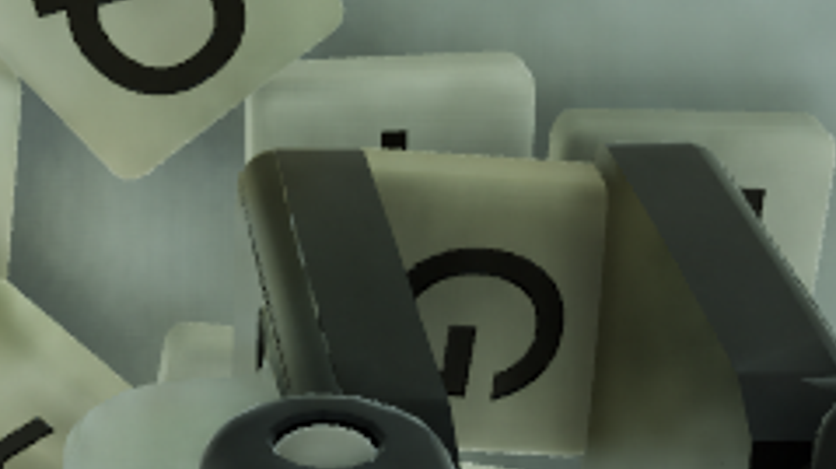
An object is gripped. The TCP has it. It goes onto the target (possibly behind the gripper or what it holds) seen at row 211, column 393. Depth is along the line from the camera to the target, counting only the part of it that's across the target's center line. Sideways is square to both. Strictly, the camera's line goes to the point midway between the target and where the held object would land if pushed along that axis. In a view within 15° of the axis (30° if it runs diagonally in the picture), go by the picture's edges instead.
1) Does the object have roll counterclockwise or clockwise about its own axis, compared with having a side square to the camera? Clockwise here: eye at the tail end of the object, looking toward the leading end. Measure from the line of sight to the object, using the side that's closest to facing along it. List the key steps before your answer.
Across its leading end, its midline runs from (314, 279) to (605, 298)
Square to the camera, that would run from (322, 344) to (600, 233)
So it's rolled about 28° clockwise
Final answer: clockwise
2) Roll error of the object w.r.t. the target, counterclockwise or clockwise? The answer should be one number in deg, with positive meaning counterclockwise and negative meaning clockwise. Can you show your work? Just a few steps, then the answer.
Across its leading end, its midline runs from (314, 279) to (605, 298)
Matched to the target, that would run from (312, 295) to (607, 282)
So it's rolled about 7° clockwise
Final answer: -7
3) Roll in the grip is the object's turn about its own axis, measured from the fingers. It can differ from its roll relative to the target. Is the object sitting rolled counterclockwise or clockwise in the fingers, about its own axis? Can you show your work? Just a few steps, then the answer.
Across its leading end, its midline runs from (314, 279) to (605, 298)
Square in the fingers, that would run from (313, 292) to (607, 286)
So it's rolled about 5° clockwise
Final answer: clockwise
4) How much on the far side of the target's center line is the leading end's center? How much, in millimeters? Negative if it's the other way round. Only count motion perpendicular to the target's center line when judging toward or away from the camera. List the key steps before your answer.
Leading end at (460, 289), target at (393, 211)
Gap along the axis ≈ 10.5 mm
Pushed straight on, it lands at (431, 222)
Its miss has a component of 24.8 px to the far side
Scale that way ≈ 13.56 px/mm
Offset = 24.8 / 13.56 = 1.8 mm
Final answer: +1.8
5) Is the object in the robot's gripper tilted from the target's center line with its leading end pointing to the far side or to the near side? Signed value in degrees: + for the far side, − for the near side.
0
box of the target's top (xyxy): [251, 71, 541, 346]
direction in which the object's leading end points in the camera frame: [-0.07, -0.44, 0.90]
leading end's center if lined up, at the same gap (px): (420, 277)
